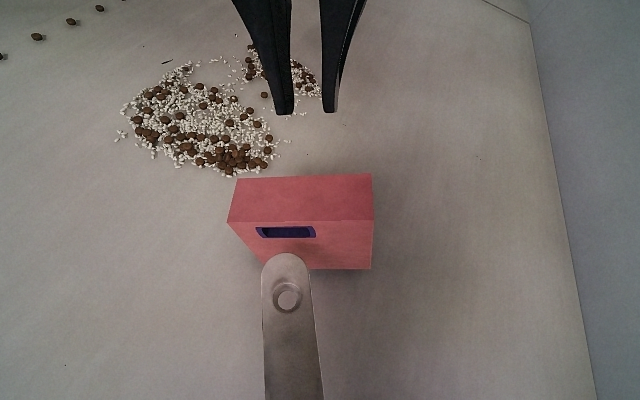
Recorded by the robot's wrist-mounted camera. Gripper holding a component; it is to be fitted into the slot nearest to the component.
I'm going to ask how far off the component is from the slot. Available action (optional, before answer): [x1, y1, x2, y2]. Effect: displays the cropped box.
[160, 140, 420, 400]
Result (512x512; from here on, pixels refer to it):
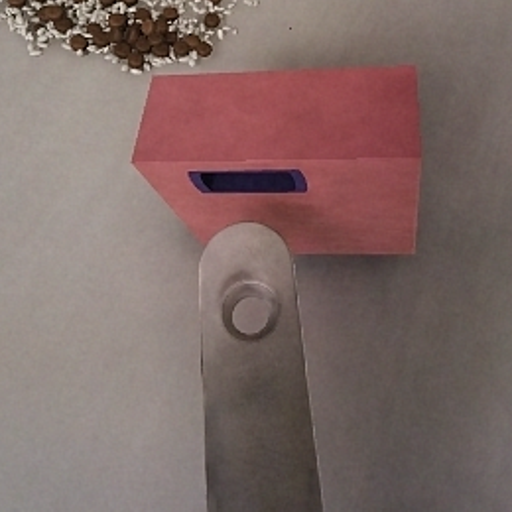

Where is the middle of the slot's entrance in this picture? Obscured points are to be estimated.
(248, 182)

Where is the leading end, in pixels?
(243, 225)

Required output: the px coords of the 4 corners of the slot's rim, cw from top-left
(196, 173), (291, 172), (298, 190), (209, 191)

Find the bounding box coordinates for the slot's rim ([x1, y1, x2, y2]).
[196, 172, 298, 191]

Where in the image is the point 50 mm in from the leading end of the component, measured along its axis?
(260, 437)

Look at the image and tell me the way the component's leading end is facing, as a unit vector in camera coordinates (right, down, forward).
[-0.14, -0.84, 0.52]

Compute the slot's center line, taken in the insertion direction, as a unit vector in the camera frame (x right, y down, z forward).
[0.05, -0.85, 0.53]

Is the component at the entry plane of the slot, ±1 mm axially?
no

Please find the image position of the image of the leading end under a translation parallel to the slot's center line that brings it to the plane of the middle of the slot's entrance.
(248, 182)

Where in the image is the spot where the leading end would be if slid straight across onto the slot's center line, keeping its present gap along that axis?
(243, 225)

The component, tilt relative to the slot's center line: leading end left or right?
left

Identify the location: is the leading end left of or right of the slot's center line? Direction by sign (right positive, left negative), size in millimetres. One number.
0.1

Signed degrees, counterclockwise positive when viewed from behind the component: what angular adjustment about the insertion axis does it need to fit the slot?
+11

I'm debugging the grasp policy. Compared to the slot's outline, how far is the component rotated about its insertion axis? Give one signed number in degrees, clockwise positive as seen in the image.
11°
